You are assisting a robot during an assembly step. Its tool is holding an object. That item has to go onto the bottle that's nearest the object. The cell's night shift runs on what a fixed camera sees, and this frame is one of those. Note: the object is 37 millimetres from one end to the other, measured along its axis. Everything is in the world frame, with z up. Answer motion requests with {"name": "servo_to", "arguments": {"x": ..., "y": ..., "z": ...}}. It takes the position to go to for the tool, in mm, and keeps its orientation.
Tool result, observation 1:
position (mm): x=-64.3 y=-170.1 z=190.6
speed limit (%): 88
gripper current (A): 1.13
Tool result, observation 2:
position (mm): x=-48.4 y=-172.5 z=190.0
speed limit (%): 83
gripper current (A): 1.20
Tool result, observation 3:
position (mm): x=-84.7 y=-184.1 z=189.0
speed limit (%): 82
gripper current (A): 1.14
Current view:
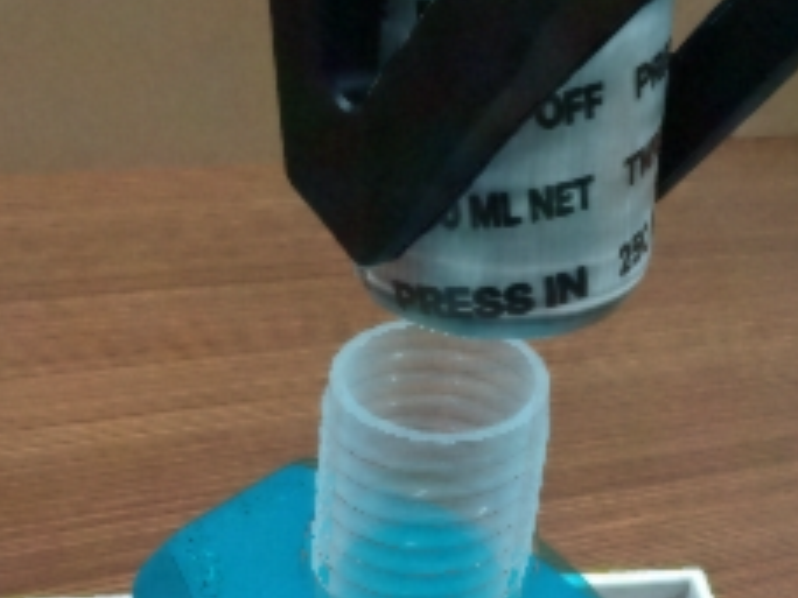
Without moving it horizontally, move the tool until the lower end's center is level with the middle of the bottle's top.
{"name": "servo_to", "arguments": {"x": -84.7, "y": -184.1, "z": 178.5}}

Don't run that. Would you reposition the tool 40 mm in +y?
{"name": "servo_to", "arguments": {"x": -84.7, "y": -144.1, "z": 189.0}}
